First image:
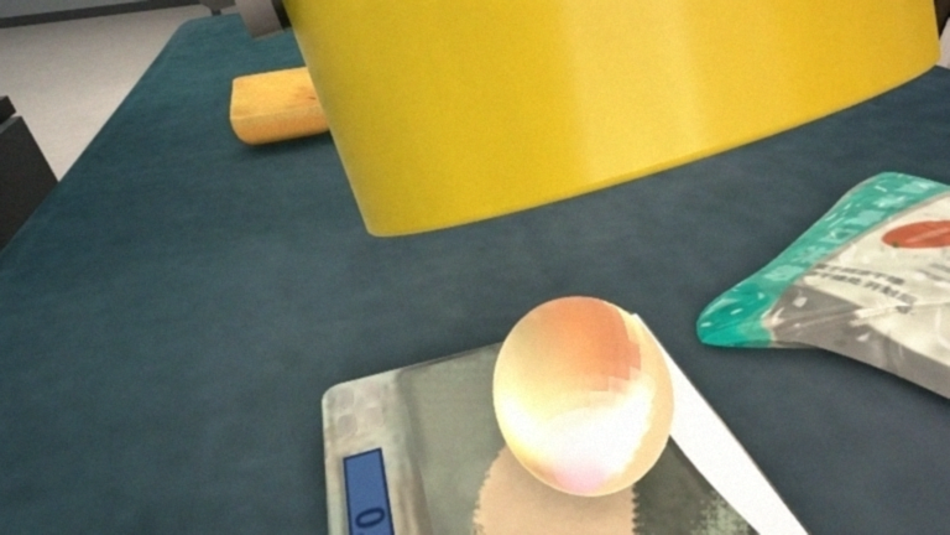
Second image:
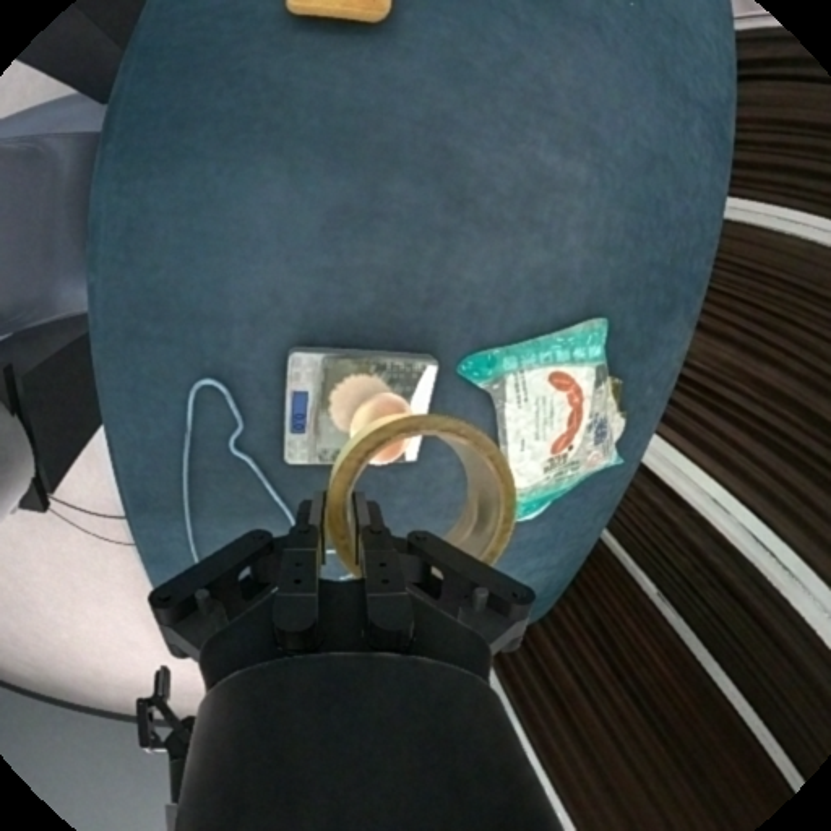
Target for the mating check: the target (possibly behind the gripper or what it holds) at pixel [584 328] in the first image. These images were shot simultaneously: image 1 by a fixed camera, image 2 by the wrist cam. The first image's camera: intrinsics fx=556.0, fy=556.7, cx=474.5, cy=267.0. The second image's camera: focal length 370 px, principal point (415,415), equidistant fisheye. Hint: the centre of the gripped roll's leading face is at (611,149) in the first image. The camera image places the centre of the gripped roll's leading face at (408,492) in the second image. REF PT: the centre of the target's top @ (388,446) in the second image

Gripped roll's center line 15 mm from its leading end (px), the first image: (591,75)
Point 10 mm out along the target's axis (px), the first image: (586,298)
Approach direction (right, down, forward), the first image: [0.06, 0.81, 0.59]
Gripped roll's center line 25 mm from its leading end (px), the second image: (416,501)
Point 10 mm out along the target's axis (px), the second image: (391,453)
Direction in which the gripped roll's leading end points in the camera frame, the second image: [-0.21, -0.02, 0.98]
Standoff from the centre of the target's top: 50.7 mm
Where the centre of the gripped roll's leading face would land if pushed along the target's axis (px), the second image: (389,449)
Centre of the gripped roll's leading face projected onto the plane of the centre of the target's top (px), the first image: (595,335)

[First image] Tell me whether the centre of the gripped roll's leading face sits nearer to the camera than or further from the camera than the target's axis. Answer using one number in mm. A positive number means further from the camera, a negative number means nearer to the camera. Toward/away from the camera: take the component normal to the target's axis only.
-2.1

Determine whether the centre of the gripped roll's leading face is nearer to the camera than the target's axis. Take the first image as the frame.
Yes

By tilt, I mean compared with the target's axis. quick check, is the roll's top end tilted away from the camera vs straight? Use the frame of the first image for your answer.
yes

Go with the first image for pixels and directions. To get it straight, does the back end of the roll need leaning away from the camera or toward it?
Toward the camera

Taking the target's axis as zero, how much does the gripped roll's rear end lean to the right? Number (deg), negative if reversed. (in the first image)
-19

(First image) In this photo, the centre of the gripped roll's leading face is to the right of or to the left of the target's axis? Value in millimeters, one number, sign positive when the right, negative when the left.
2.9

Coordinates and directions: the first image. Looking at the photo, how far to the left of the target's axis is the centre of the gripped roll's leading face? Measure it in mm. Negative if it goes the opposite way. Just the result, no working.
-2.9
